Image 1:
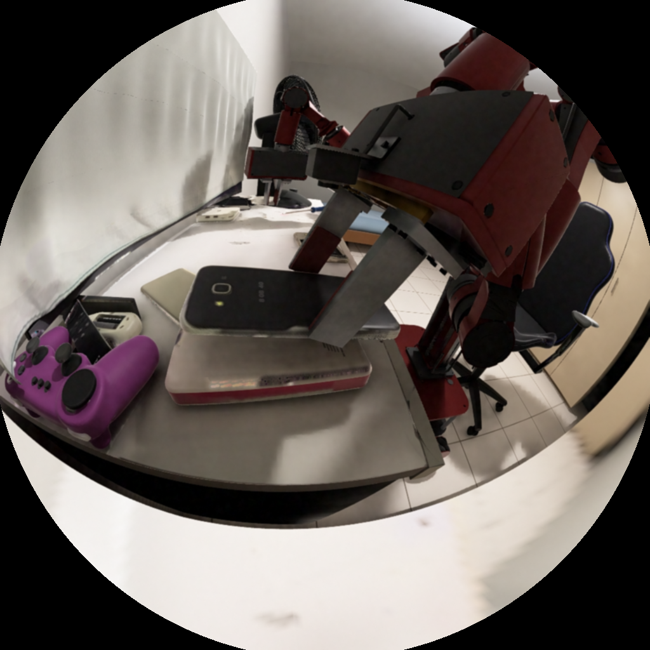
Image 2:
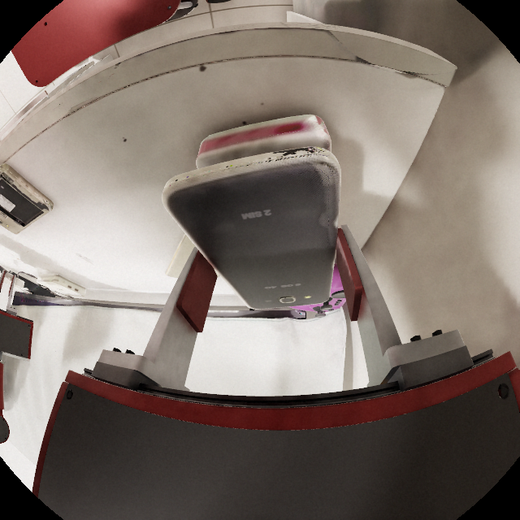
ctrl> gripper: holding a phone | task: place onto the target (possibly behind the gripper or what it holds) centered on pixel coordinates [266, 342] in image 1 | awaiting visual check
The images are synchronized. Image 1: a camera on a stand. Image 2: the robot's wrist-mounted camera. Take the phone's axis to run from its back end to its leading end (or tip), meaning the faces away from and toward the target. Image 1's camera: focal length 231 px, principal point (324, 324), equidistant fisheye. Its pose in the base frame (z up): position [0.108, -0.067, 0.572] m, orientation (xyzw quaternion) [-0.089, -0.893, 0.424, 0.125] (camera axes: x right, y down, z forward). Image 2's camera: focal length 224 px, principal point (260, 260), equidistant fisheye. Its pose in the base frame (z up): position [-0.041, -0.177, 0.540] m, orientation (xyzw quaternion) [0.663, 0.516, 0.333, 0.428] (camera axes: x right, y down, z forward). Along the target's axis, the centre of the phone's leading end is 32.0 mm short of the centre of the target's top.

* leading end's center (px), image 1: (293, 303)
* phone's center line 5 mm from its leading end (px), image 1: (295, 297)
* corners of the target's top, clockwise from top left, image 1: (182, 321), (343, 313), (371, 365), (165, 382)
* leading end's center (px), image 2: (274, 257)
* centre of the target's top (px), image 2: (283, 228)
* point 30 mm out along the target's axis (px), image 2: (285, 266)
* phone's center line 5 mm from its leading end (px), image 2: (274, 264)
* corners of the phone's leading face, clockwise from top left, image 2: (156, 180), (337, 142), (328, 294), (249, 301)
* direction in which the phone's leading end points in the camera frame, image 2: [0.00, -0.86, 0.51]
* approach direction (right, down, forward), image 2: [0.00, -0.91, 0.41]
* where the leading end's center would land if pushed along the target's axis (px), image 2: (272, 214)
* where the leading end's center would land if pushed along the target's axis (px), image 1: (291, 337)
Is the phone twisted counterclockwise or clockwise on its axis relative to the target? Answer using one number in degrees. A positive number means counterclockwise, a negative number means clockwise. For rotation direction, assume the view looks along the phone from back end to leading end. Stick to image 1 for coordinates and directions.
-1
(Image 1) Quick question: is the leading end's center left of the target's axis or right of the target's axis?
right
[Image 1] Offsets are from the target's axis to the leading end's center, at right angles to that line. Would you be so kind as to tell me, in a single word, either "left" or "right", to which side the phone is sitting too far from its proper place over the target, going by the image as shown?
right
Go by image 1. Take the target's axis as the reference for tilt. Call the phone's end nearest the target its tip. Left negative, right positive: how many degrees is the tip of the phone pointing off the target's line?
-6°
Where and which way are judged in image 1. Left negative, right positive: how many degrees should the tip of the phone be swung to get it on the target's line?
6°
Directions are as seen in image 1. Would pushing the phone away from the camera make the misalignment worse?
Yes
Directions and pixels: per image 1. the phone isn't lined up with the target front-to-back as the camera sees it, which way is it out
back, away from the camera
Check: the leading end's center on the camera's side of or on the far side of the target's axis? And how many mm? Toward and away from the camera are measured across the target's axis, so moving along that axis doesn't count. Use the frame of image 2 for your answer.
camera's side, 18.8 mm
